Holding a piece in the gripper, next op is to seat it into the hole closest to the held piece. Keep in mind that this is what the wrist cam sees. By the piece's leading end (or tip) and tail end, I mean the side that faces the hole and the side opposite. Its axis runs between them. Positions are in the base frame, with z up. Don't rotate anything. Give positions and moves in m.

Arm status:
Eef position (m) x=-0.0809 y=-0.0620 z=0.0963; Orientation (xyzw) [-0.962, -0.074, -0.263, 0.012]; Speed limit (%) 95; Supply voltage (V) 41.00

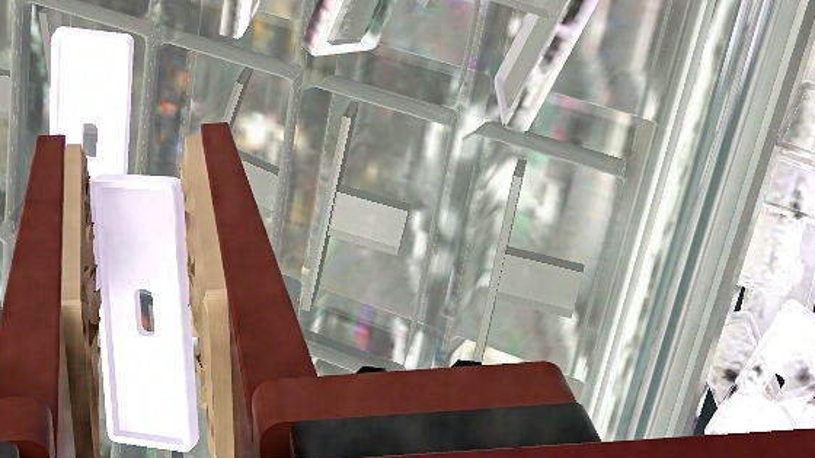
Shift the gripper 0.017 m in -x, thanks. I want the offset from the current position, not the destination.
x=-0.0170 y=0.0000 z=0.0000

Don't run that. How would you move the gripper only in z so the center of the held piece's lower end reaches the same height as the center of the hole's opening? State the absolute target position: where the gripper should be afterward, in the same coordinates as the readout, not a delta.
x=-0.0809 y=-0.0620 z=0.0638

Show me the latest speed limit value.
95%
